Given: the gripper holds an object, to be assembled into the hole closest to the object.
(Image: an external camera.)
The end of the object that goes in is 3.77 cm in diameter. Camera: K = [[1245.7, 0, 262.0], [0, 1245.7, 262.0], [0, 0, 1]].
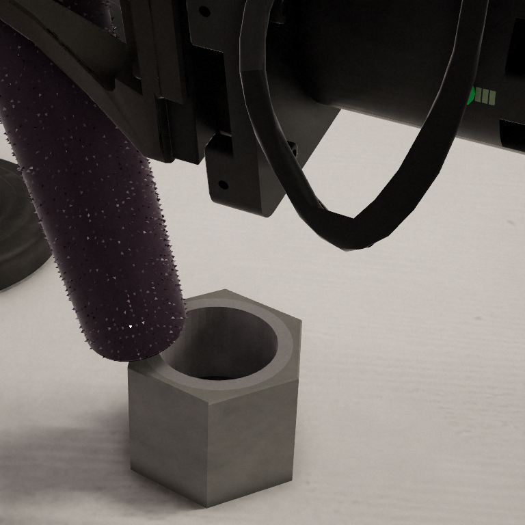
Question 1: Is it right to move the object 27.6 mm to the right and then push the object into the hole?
No. Swing the object's top 11 degrees to the right and 9 degrees away from the viewer, pivoting on its lower end. Then make that move, and push it straight in.
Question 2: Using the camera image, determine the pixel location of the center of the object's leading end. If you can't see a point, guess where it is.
x=136, y=324
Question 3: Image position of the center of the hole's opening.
x=217, y=342
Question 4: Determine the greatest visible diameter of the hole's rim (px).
121
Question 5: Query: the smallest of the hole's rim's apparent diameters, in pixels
73
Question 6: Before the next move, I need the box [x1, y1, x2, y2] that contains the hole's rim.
[156, 306, 277, 380]
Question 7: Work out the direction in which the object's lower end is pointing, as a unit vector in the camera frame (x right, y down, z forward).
[0.15, 0.72, 0.68]
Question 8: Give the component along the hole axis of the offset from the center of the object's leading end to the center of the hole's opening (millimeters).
8.0
